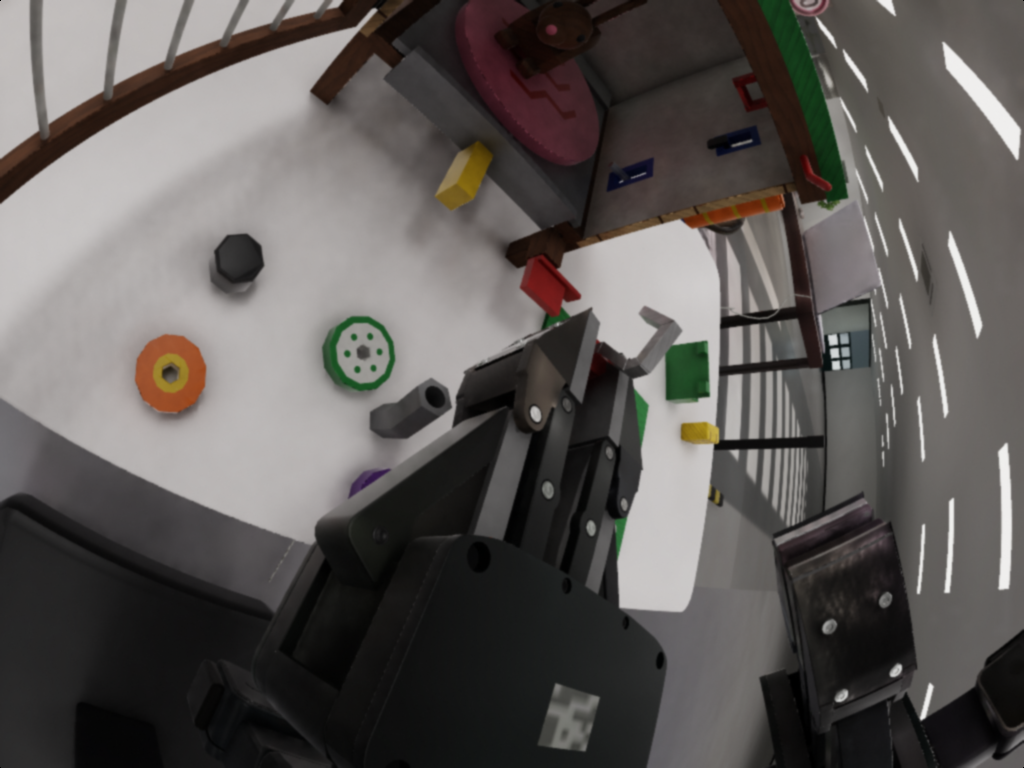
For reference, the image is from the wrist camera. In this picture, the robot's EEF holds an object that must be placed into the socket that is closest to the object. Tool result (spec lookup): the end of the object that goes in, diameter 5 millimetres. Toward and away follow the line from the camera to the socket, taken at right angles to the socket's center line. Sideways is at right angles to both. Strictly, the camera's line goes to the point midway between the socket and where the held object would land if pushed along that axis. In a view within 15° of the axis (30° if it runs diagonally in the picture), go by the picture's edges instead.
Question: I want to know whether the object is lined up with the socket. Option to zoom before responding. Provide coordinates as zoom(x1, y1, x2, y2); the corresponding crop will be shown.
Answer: zoom(400, 360, 500, 460)
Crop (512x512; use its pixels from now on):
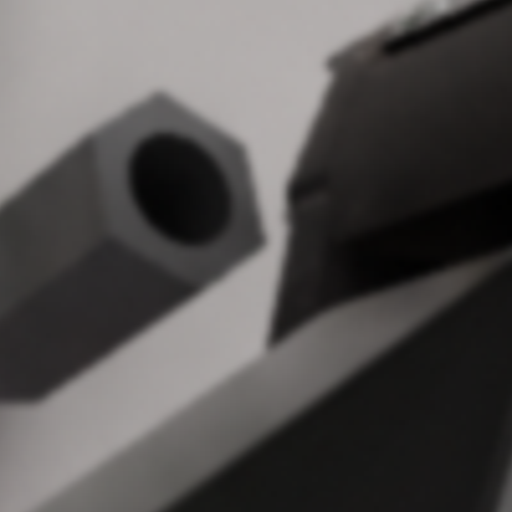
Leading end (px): (292, 218)
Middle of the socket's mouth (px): (180, 189)
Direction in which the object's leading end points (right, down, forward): [-0.71, 0.25, 0.66]
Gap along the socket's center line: 2 mm
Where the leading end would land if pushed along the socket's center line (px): (278, 227)

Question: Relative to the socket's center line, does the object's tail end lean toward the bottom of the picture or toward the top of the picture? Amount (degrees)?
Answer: Can't tell exactly from this view: probably between 7° up and 23° down. I'd look again from closer, or from another side.

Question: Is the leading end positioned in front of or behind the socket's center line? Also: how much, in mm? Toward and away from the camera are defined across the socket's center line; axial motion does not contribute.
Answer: Behind, 7 mm
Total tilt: 11°
